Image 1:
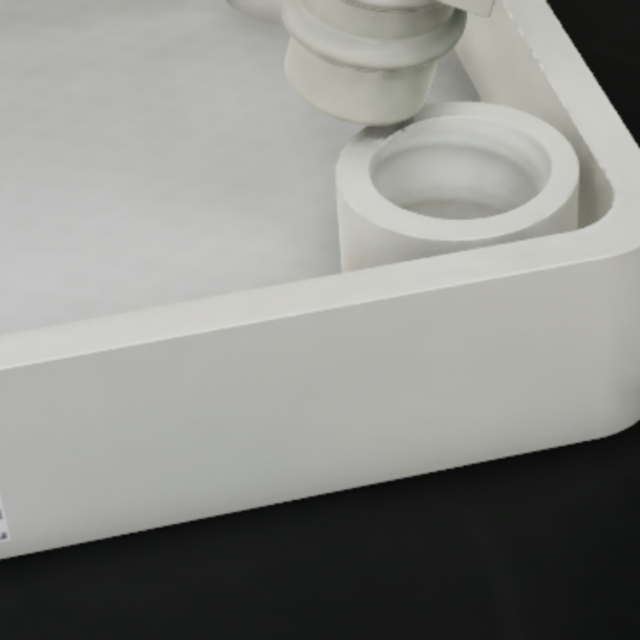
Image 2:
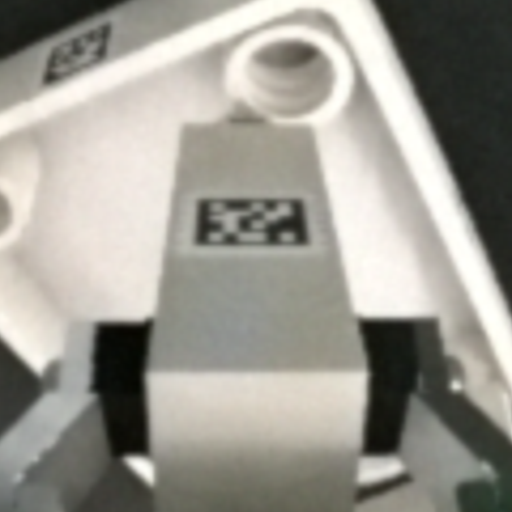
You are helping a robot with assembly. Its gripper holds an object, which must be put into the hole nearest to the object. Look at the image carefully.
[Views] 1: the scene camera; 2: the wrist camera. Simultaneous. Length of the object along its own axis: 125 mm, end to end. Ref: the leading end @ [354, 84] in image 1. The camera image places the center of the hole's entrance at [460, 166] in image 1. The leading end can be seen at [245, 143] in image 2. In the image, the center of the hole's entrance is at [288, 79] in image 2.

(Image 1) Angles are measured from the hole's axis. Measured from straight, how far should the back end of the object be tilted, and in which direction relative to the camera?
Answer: 4°, away from the camera

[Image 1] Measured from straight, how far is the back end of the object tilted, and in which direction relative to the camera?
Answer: 4°, toward the camera

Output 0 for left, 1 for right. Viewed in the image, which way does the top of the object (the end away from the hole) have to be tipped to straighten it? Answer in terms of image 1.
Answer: 0

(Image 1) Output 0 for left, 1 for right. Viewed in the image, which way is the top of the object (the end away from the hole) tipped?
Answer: 1

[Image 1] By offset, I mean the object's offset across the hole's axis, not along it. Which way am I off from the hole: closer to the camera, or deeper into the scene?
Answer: Deeper into the scene.

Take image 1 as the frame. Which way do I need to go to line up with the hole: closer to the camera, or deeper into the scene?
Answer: Closer to the camera.

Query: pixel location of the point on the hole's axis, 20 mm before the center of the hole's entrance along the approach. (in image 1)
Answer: [457, 36]

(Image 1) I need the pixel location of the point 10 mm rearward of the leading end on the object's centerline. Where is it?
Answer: [370, 24]

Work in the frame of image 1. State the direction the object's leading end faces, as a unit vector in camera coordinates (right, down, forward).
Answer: [-0.25, 0.71, 0.66]

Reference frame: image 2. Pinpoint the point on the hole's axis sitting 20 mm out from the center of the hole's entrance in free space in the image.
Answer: [292, 126]

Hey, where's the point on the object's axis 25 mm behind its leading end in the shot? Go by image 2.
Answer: [247, 181]

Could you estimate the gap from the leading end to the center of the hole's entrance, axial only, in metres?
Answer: 0.0048

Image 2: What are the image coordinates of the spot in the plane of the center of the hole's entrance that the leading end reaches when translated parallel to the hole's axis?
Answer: [245, 132]

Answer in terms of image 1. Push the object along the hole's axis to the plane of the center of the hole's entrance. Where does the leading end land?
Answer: [355, 113]

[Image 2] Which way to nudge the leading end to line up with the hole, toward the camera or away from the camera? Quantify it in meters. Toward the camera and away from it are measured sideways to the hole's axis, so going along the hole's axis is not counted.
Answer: 0.0162 m toward

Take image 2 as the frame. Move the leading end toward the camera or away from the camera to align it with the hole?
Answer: Toward
